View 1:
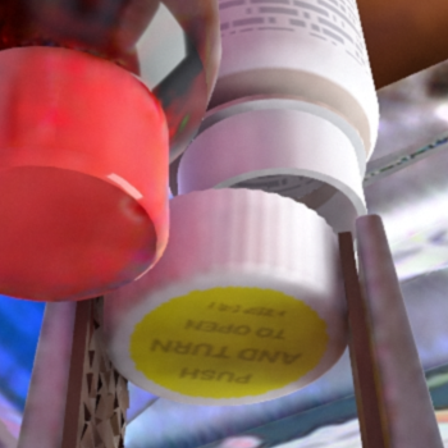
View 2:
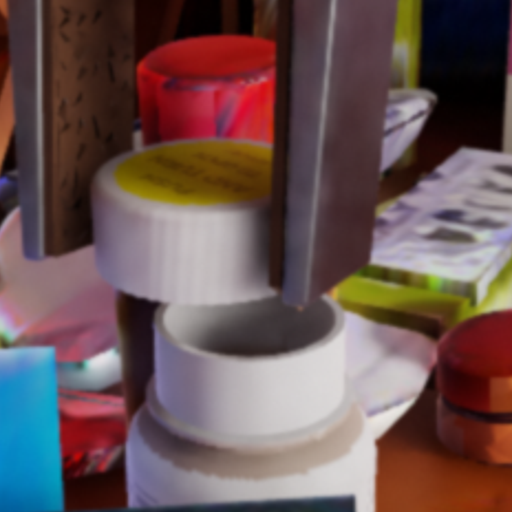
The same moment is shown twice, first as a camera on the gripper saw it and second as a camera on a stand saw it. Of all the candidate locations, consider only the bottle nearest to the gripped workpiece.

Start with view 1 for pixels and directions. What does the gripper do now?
Move the gripped workpiece 8.6 mm right and 2.1 mm farther from the camera. Then slide it straight on.
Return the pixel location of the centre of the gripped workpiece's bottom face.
(224, 267)
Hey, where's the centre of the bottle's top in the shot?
(274, 232)
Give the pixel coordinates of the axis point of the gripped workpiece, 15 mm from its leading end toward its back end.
(229, 346)
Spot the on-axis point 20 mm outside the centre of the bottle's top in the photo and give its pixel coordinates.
(286, 332)
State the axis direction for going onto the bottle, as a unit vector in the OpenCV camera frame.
[-0.08, -0.79, 0.61]
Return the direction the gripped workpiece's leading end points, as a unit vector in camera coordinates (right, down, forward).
[-0.07, -0.79, 0.62]
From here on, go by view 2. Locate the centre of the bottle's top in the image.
(249, 316)
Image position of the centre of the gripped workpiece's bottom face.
(208, 257)
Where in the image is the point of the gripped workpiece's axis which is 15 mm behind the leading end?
(206, 171)
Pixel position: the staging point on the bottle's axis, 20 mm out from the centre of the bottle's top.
(248, 202)
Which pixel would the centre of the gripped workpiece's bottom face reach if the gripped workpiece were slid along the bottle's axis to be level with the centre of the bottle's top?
(209, 301)
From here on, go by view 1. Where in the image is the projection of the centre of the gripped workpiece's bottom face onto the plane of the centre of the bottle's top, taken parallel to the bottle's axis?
(221, 229)
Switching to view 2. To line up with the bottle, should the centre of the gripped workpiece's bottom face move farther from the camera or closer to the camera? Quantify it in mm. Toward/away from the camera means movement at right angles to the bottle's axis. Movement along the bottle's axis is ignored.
Closer, 6.1 mm
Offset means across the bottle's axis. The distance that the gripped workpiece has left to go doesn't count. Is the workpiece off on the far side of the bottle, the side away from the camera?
Yes
